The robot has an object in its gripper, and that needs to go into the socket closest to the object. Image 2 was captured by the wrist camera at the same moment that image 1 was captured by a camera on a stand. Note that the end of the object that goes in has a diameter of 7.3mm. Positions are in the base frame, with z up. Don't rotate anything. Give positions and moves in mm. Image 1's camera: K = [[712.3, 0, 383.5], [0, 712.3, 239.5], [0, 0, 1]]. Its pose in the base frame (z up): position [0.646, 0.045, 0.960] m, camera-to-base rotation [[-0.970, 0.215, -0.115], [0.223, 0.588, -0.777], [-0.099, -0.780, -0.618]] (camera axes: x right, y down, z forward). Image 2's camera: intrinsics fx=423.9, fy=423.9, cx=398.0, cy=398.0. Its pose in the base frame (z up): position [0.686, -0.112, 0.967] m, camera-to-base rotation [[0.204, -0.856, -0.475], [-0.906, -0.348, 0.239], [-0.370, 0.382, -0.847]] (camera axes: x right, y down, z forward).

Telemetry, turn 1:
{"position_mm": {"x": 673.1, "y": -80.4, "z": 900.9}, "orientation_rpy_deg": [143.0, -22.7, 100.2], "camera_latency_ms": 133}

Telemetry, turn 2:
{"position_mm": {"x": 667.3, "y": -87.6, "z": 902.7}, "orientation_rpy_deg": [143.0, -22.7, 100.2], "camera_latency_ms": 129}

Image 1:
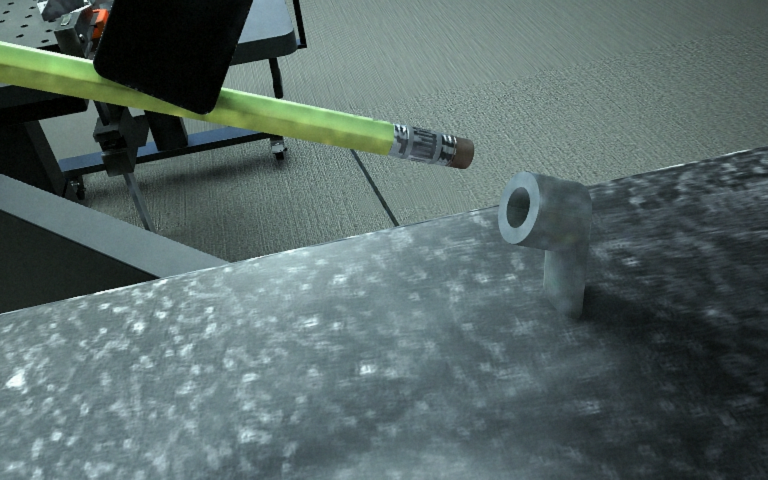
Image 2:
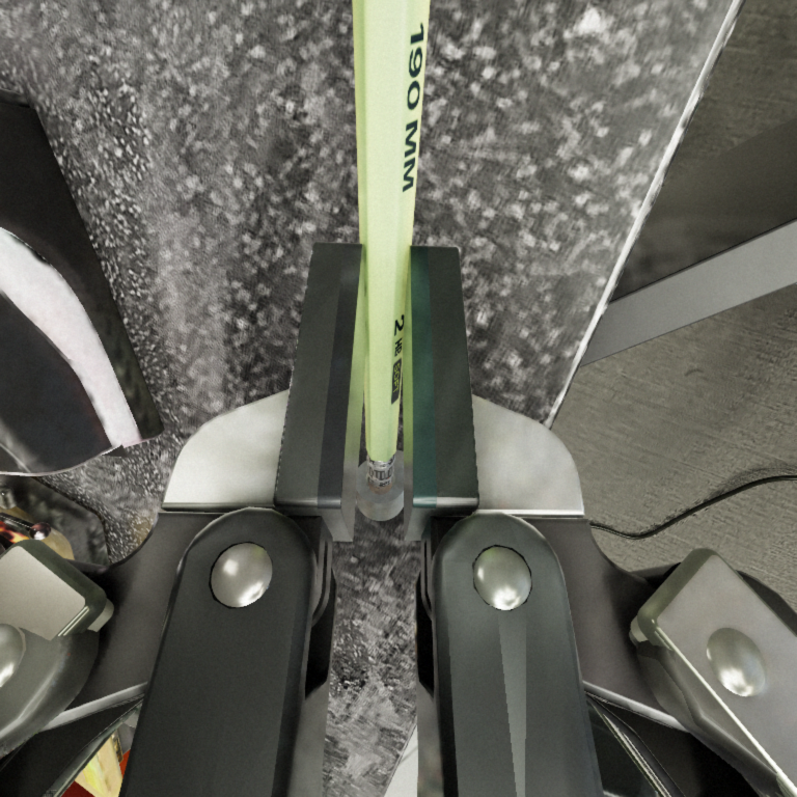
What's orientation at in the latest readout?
[143.0, -22.7, 100.2]
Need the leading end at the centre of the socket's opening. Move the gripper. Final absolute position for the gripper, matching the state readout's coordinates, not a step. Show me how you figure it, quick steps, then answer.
Now at {"x": 667.3, "y": -87.6, "z": 902.7}
Move by {"x": -10.3, "y": 4.4, "z": -14.3}
x: 667.3 - 10.3 = 657.0
y: -87.6 + 4.4 = -83.2
z: 902.7 - 14.3 = 888.4
So: {"x": 657.0, "y": -83.2, "z": 888.4}
